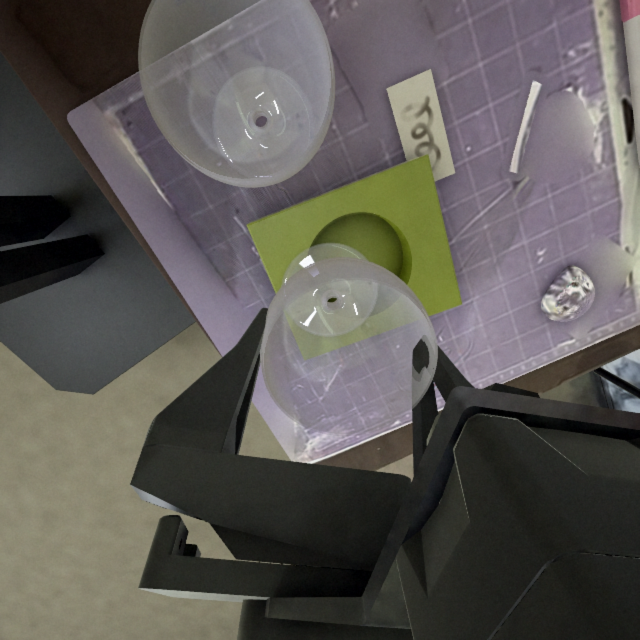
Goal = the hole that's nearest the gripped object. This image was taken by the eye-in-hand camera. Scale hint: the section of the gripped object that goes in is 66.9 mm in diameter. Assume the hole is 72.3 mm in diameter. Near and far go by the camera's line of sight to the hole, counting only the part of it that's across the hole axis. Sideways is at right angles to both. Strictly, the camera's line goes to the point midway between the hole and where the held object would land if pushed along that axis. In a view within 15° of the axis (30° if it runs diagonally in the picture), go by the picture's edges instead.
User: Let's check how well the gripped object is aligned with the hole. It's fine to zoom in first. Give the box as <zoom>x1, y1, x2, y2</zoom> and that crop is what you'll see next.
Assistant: <zoom>110, 120, 440, 450</zoom>
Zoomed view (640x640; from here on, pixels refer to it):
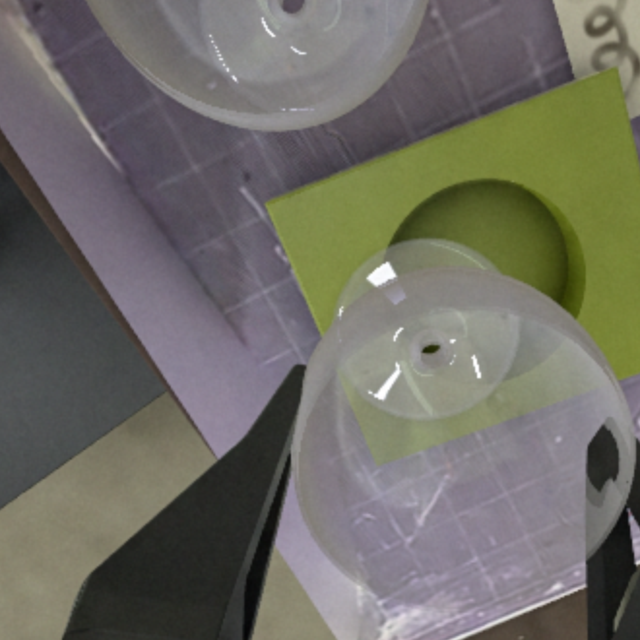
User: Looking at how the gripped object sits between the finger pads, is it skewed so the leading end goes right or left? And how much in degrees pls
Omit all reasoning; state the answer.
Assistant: Left, 1°
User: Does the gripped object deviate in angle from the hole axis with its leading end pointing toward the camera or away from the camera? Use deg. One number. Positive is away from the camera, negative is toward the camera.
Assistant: -1
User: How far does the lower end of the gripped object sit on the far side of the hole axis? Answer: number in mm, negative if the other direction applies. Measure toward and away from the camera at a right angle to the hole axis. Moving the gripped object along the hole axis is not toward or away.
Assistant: 5.0
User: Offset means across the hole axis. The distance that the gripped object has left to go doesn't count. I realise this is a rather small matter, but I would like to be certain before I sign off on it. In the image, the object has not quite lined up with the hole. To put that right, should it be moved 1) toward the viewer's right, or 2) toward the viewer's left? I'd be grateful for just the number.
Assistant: 1
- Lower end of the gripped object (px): [426, 332]
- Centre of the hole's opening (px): [483, 287]
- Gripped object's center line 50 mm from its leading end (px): [440, 381]
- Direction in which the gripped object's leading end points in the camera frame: [-0.06, -0.36, 0.93]
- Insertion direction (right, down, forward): [-0.06, -0.34, 0.94]
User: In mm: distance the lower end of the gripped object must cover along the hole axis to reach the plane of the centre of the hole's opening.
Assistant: Can't tell exactly from this far: roughly 0 to 8 mm. A closer look would help.
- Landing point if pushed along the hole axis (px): [426, 332]
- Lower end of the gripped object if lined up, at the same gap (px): [483, 287]
